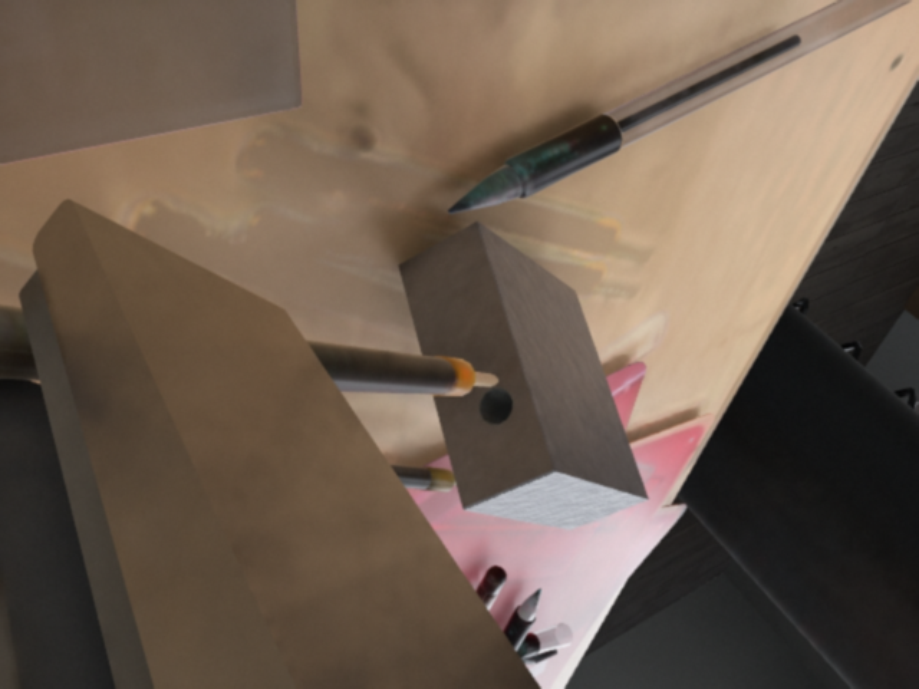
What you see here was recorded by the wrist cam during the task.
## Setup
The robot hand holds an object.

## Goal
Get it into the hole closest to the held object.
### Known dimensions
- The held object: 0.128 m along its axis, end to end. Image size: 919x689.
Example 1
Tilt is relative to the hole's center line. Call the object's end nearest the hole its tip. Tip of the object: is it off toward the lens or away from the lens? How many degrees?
Away from the lens, 15°
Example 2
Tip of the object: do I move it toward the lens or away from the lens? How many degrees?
Toward the lens, 15°
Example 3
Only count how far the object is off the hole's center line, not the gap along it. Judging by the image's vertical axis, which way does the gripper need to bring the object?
Down
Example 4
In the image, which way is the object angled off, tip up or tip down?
Tip up
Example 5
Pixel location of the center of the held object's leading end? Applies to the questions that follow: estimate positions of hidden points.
[496, 380]
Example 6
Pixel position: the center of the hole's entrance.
[496, 406]
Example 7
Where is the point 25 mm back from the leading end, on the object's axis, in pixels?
[449, 376]
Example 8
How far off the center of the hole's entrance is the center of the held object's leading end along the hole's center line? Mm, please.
2.0 mm
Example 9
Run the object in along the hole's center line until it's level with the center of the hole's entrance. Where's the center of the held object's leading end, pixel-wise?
[501, 382]
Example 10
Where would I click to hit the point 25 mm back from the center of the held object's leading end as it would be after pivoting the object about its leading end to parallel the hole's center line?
[422, 348]
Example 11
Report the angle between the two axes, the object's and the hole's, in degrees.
16
